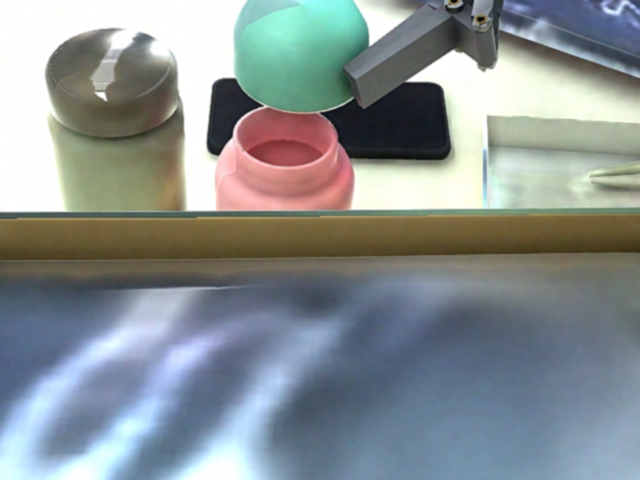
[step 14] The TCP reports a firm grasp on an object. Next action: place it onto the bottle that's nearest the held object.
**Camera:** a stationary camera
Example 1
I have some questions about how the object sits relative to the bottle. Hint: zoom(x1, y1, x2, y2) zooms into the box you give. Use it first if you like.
zoom(140, 0, 380, 240)
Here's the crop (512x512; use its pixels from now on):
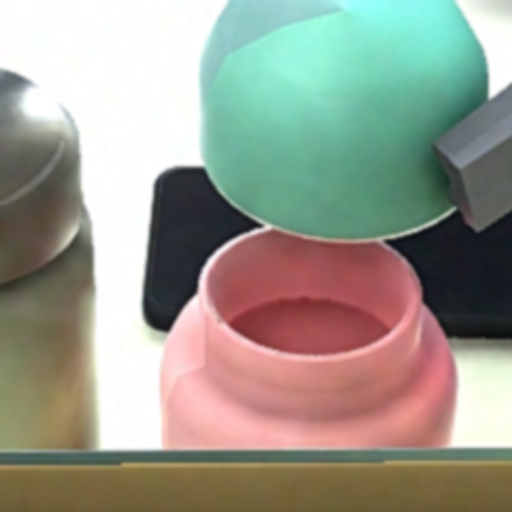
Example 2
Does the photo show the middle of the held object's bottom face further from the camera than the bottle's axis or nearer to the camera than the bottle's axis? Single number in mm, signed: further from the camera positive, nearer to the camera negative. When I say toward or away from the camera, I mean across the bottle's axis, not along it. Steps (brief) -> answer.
Leading end at (342, 148), bottle at (309, 290)
Gap along the axis ≈ 24.5 mm
Pushed straight on, it lands at (340, 229)
Its miss has a component of 62.3 px further from the camera
Scale that way ≈ 2.4 px/mm
Offset = 62.3 / 2.4 = 26.0 mm
Answer: 26.0
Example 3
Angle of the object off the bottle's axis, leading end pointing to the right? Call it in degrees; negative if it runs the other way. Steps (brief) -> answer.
Leading end at (342, 148)
30 mm back along its center line: (343, 48)
If it were straight, that would be at (345, 43)
The difference has a component of 1.4 px to the left
At about 4.2 px/mm, that's 1.4 / 4.2 = 0.3 mm
Its rear end leans asin(0.3 / 30) = 1° that way, so its leading end points to the right
Answer: 1
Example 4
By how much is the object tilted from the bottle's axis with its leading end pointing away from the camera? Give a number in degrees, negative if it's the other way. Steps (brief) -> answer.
If it were straight, the object would be seen about 56° from end-on
It's seen about 52° from end-on
Its rear end leans 56 - 52 = 4° nearer to the camera, so its leading end points further from the camera
Answer: 4
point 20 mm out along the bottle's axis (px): (310, 224)
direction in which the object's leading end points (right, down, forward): [-0.02, 0.69, 0.72]
